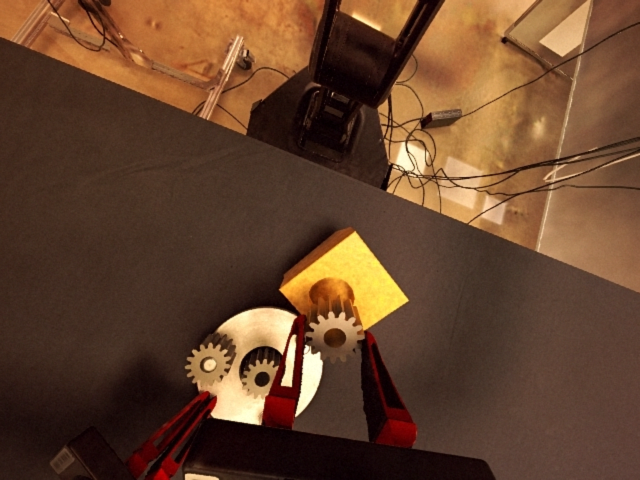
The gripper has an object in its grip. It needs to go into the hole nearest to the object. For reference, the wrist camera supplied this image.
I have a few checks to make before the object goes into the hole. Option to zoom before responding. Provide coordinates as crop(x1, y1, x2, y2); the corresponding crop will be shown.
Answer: crop(290, 240, 400, 350)
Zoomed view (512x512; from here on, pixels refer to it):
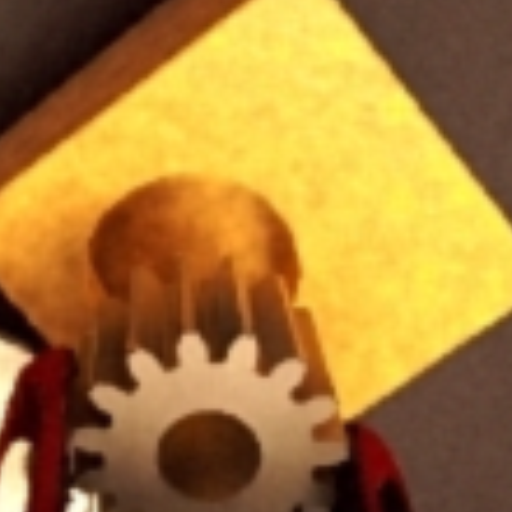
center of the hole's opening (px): (191,274)
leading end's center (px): (200,359)
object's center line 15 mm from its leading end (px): (204,413)
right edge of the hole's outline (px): (301,266)
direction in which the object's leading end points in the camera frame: [0.01, -0.22, 0.98]
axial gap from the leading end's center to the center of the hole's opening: 26 mm
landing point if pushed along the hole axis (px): (194,286)

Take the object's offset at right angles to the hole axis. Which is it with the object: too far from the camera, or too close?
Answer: Too far from the camera, 3 mm.

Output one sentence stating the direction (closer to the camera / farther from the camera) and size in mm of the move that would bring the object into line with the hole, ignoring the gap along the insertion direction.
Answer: Move it 3 mm closer to the camera.

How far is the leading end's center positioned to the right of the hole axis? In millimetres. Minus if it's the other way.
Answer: 0
